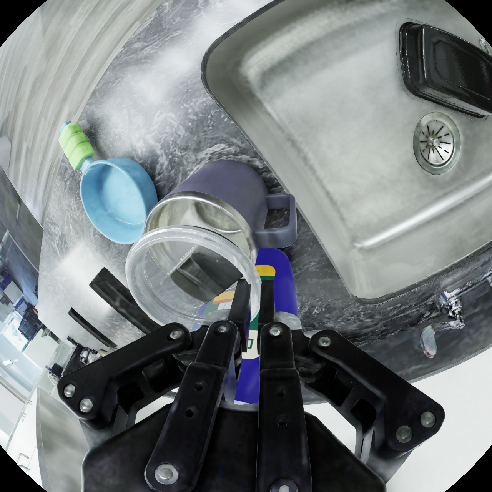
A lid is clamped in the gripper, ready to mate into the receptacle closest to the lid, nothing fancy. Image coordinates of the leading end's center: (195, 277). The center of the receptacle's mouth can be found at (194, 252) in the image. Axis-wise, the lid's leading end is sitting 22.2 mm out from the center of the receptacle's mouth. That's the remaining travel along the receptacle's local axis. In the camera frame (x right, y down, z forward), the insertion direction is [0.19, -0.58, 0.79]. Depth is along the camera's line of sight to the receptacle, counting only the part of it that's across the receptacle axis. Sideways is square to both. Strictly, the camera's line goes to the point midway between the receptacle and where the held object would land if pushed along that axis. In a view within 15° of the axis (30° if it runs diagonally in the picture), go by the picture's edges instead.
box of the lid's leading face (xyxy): [142, 223, 254, 316]
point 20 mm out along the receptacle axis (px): (184, 270)
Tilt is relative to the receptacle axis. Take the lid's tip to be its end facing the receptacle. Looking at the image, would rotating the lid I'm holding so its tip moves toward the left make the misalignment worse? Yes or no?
Yes
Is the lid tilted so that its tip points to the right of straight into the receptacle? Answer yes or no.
no
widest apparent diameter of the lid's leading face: 116 px
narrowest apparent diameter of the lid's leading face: 88 px
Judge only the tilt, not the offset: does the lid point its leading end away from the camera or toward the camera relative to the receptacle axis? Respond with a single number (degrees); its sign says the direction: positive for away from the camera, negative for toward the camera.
9
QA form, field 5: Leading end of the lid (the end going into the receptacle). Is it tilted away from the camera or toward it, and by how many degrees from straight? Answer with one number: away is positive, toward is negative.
9°
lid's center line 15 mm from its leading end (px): (189, 292)
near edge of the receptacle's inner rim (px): (218, 209)
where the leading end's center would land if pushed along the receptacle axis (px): (206, 256)
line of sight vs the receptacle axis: 45°
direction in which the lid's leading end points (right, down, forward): [0.07, -0.51, 0.86]
